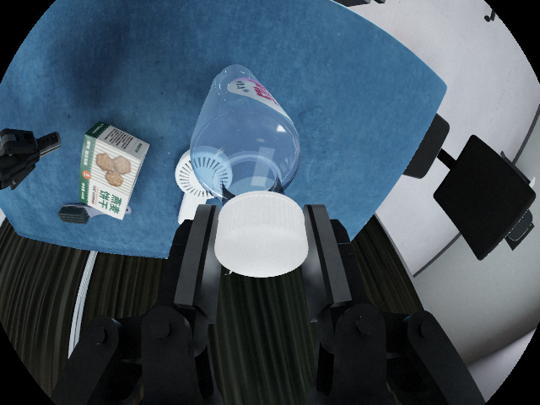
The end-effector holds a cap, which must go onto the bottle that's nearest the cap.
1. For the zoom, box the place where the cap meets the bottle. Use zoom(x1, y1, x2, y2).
zoom(150, 70, 340, 260)
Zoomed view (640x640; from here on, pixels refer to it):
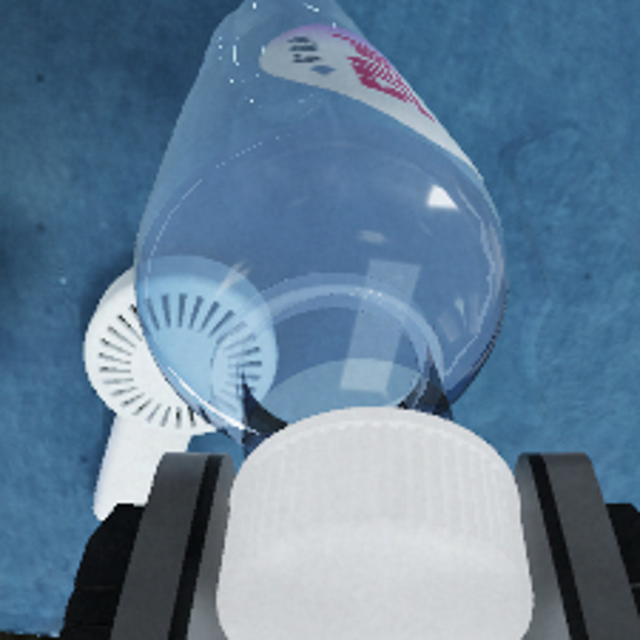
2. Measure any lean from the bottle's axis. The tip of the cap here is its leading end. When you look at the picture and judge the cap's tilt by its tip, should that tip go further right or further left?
The tip should go further left.
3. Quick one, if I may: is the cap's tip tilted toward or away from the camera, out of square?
Away
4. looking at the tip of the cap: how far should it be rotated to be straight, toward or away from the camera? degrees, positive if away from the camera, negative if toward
-2.2°
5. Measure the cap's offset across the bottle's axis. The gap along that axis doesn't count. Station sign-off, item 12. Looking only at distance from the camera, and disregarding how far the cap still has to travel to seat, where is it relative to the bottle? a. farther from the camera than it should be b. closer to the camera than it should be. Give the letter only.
a
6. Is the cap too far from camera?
Yes
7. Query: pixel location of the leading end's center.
(374, 517)
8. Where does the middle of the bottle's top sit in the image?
(329, 388)
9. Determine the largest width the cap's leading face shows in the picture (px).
287 px
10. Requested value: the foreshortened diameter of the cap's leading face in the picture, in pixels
193 px
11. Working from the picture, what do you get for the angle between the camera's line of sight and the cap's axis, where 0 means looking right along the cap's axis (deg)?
48.7°
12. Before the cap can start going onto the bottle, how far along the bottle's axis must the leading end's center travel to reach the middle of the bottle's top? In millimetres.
22.7 mm
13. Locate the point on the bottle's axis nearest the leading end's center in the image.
(349, 518)
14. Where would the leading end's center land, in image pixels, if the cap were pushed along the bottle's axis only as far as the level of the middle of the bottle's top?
(349, 388)
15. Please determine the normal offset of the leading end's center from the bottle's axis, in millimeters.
2.8 mm
